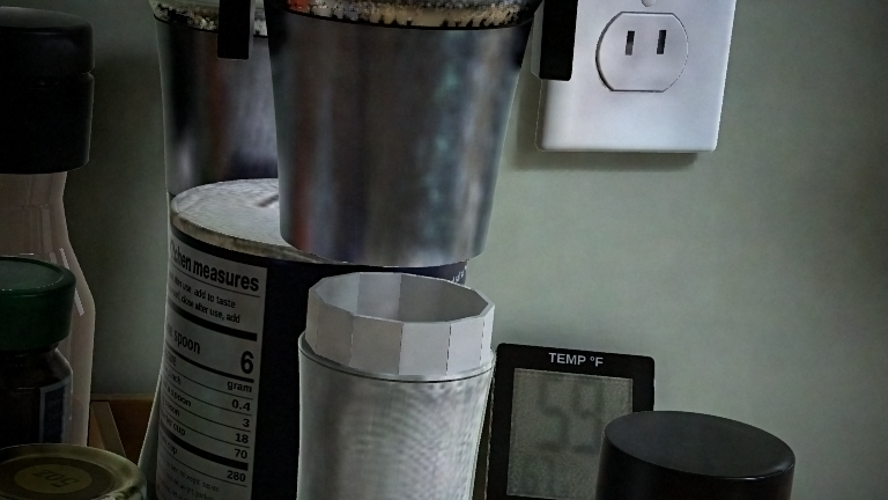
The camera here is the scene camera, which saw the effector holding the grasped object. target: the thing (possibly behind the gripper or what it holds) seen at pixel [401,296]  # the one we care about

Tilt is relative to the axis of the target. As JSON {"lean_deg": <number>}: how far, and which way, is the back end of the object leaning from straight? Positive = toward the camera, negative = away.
{"lean_deg": 2}
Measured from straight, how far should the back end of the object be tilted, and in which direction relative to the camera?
2°, away from the camera
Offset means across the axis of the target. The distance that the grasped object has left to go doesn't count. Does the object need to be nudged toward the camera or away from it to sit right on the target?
Away from it
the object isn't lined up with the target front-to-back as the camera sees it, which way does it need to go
back, away from the camera
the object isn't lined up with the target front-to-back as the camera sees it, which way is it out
forward, toward the camera
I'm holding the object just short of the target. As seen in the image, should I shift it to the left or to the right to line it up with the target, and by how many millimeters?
To the right, 5.5 mm
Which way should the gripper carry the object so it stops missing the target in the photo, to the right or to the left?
It should carry it to the right.
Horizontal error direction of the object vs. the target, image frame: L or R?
L
